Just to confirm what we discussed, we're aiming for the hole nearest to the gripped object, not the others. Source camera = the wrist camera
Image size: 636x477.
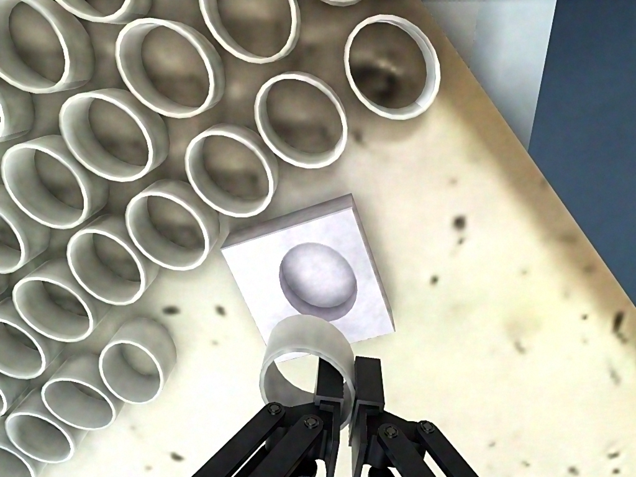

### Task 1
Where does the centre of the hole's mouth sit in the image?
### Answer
(318, 283)
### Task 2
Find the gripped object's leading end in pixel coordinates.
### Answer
(311, 356)
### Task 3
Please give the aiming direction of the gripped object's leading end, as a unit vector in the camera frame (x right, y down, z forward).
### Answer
[0.04, -0.39, 0.92]
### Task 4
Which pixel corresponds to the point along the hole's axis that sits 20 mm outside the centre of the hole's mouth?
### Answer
(315, 310)
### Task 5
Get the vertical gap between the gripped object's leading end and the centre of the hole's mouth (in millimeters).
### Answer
32 mm
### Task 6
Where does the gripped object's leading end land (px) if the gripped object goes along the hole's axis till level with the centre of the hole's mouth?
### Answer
(316, 306)
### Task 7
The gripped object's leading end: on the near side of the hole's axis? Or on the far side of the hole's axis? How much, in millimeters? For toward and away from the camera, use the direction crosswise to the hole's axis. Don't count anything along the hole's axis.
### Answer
Far side, 10 mm
